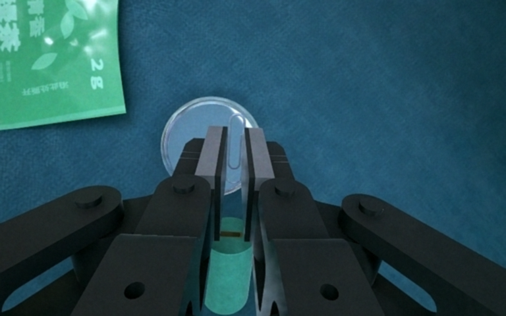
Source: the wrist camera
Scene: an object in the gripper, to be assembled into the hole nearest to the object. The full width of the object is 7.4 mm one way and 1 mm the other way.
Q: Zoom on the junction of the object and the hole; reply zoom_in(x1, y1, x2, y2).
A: zoom_in(150, 100, 310, 260)
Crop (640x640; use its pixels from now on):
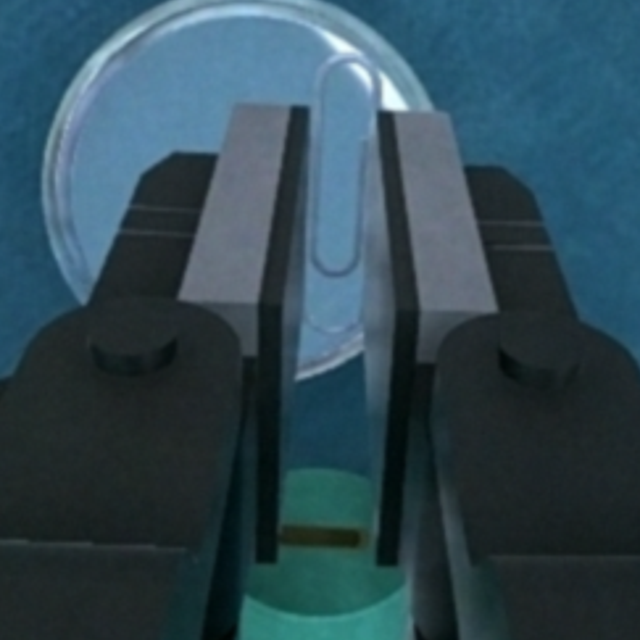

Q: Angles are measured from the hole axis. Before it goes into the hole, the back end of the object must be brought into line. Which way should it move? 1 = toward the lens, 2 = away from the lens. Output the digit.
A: 1

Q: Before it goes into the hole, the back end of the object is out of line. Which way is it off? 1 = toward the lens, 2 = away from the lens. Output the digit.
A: 2

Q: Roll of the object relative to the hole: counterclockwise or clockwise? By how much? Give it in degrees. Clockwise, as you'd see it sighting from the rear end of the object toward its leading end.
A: Counterclockwise, 3°

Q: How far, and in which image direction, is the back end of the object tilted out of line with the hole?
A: 2° to the left

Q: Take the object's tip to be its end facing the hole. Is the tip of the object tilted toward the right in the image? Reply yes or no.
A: yes

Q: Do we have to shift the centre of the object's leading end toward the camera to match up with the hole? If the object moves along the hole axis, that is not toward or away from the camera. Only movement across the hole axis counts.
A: Yes

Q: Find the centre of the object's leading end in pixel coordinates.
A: (331, 335)

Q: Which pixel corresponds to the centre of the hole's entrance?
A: (318, 536)

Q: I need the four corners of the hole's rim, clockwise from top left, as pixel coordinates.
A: (277, 525), (360, 529), (359, 547), (275, 543)

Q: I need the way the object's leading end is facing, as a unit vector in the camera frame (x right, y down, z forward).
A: [-0.06, 0.97, 0.25]

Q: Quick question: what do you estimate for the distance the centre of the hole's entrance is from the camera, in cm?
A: 12.9 cm

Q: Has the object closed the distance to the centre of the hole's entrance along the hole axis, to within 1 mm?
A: No

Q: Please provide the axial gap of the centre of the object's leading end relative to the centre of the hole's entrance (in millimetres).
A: 26.0 mm

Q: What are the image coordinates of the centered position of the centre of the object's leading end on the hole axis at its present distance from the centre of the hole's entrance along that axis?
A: (333, 339)

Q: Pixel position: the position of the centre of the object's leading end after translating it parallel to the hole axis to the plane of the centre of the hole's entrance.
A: (317, 532)

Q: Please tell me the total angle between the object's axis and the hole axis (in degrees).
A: 14°
